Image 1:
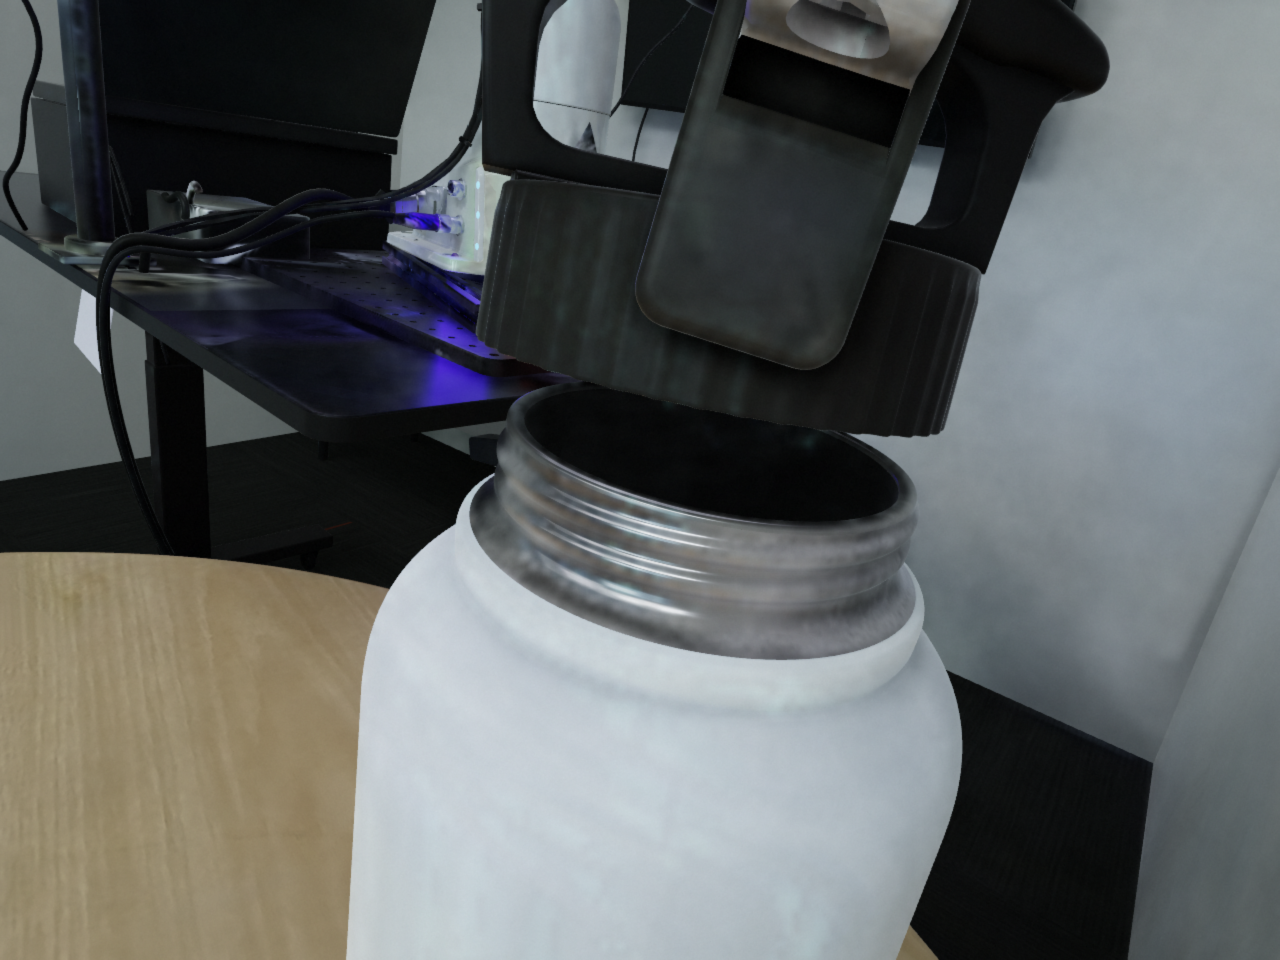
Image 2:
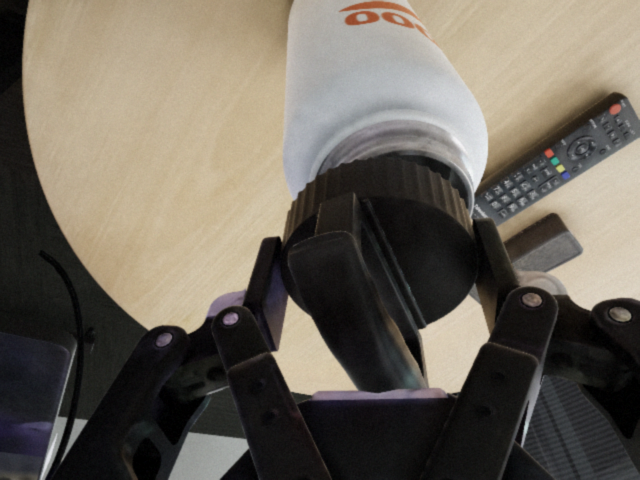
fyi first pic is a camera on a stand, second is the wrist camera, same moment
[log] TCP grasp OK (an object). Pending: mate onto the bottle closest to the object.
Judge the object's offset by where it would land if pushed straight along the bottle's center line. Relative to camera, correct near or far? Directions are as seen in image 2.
Near
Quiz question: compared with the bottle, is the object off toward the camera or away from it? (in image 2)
Away from it
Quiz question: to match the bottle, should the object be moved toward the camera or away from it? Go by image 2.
Toward it
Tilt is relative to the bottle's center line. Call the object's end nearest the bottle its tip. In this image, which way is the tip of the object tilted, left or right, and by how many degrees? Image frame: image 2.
Right, 6 degrees
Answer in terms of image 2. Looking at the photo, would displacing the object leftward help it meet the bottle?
No
